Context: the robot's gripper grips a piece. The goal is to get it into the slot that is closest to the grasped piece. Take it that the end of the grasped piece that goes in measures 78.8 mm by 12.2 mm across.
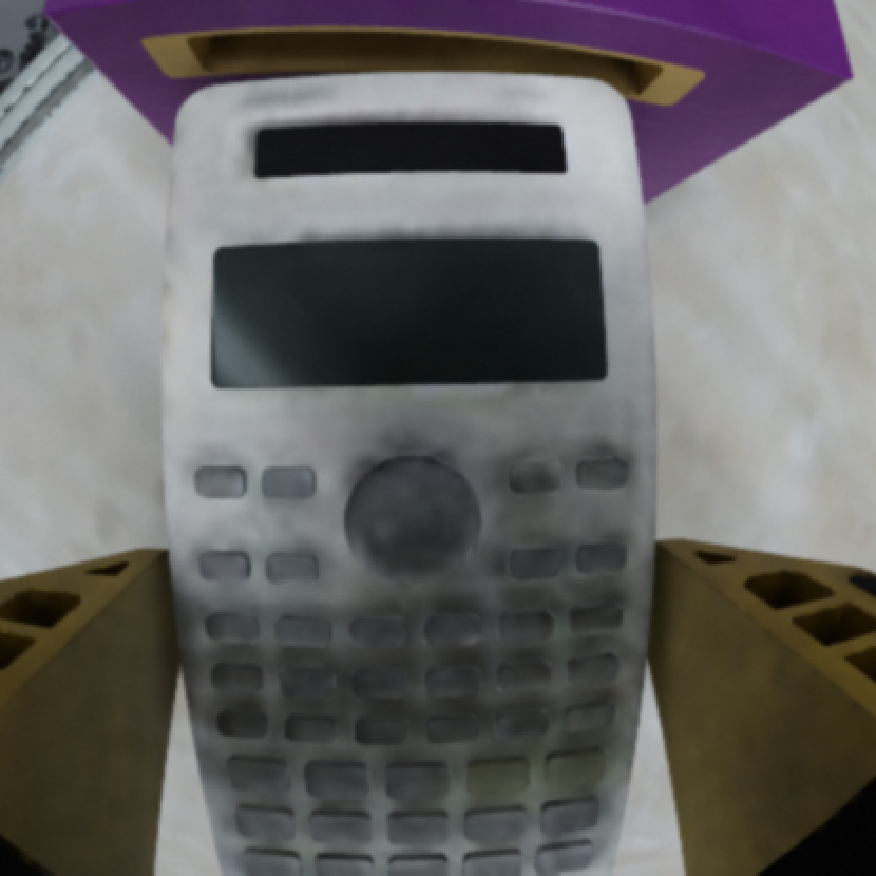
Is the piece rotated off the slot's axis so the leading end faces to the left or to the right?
Left
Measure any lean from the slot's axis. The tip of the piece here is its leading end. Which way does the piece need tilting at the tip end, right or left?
Right
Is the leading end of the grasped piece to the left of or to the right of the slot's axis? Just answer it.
Left
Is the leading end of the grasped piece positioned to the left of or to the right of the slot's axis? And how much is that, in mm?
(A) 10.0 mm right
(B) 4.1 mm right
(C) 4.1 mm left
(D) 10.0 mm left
C
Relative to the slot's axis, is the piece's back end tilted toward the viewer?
Yes
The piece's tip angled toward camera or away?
away
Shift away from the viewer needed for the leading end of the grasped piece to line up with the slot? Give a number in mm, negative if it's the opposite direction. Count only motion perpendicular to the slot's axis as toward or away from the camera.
-7.2
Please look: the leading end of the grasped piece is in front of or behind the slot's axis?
Behind
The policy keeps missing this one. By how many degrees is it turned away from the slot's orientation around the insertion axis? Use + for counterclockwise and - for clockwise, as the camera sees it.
2°
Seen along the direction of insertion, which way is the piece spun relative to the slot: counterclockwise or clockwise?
It's spun counterclockwise.
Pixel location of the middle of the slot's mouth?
(427, 54)
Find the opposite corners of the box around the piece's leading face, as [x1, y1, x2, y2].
[191, 77, 612, 116]
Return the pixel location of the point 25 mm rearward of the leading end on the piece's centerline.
(405, 217)
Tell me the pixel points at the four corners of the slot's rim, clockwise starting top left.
(183, 36), (667, 66), (637, 97), (205, 72)
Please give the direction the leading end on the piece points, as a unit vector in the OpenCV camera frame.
[-0.02, -1.00, 0.08]
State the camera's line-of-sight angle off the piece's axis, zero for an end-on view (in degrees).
58
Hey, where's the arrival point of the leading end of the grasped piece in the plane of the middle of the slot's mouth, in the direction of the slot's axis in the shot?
(403, 72)
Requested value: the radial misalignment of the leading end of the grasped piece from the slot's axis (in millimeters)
8.2
